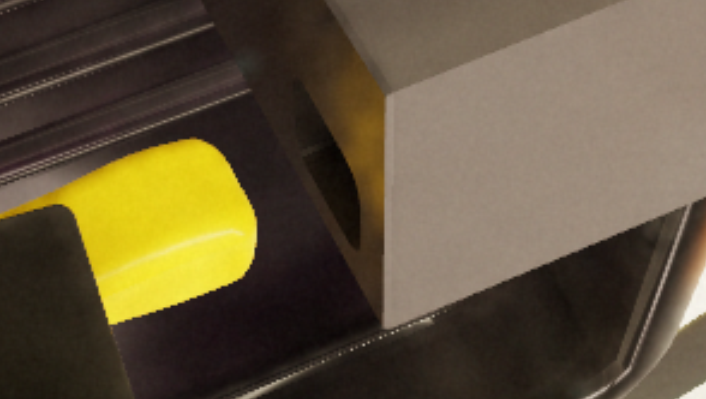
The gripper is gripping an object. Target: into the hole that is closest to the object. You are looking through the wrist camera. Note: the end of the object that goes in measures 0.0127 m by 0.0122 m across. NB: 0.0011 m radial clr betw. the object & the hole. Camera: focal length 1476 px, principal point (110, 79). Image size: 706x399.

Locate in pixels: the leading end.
(241, 199)

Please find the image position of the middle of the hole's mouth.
(326, 165)

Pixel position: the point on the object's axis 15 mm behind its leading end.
(95, 254)

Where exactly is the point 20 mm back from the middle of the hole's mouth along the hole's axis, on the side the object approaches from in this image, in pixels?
(130, 244)

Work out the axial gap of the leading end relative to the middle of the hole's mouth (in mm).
8.3 mm

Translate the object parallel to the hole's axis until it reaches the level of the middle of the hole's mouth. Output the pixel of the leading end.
(320, 167)

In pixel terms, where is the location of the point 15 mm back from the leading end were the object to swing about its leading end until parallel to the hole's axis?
(96, 258)

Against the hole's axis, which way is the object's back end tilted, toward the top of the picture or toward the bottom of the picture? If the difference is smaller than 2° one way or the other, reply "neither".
neither

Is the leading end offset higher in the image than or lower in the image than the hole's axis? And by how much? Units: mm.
0.0 mm

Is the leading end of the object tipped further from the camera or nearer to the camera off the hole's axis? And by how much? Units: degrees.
further, 4°

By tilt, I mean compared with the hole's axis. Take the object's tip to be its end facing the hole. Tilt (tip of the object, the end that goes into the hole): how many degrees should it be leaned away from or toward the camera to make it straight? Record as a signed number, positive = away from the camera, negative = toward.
-4°

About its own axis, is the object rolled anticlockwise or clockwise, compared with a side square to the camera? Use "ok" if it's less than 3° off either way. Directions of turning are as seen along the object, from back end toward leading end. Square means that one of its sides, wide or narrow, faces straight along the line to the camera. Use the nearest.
anticlockwise

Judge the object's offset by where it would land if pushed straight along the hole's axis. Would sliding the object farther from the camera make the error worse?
Yes

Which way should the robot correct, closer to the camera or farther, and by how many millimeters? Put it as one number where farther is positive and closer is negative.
-2.8 mm

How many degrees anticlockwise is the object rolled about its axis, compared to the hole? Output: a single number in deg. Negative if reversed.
-6

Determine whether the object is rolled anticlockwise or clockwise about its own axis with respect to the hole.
clockwise
